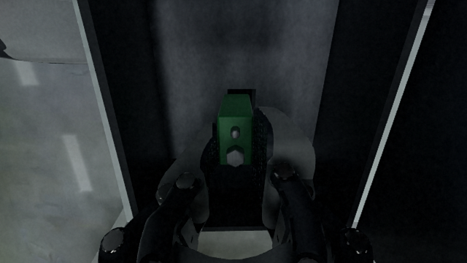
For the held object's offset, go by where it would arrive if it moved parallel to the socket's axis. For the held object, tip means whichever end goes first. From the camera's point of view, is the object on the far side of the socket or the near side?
The far side

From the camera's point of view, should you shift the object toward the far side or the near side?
The near side

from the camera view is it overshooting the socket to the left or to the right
to the left

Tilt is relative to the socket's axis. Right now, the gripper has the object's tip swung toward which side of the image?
Right

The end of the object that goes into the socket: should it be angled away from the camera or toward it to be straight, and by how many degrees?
Toward the camera, 2.0°

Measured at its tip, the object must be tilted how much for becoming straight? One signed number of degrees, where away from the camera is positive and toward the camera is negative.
-2.0°

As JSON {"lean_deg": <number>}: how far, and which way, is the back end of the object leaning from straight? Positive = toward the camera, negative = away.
{"lean_deg": 2.0}
